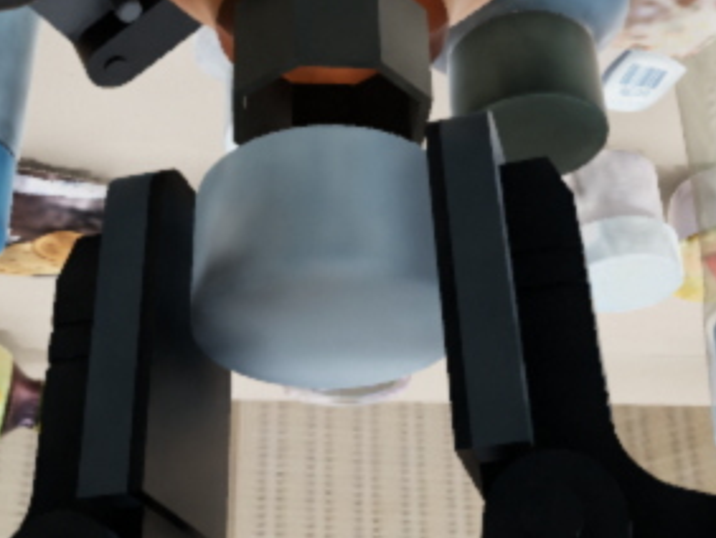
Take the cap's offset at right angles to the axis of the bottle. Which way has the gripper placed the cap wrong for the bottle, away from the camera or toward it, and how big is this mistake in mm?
Away from the camera, 2.3 mm.
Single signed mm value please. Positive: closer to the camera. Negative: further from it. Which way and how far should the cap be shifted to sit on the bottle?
2.3
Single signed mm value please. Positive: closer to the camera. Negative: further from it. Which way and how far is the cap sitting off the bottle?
-2.3
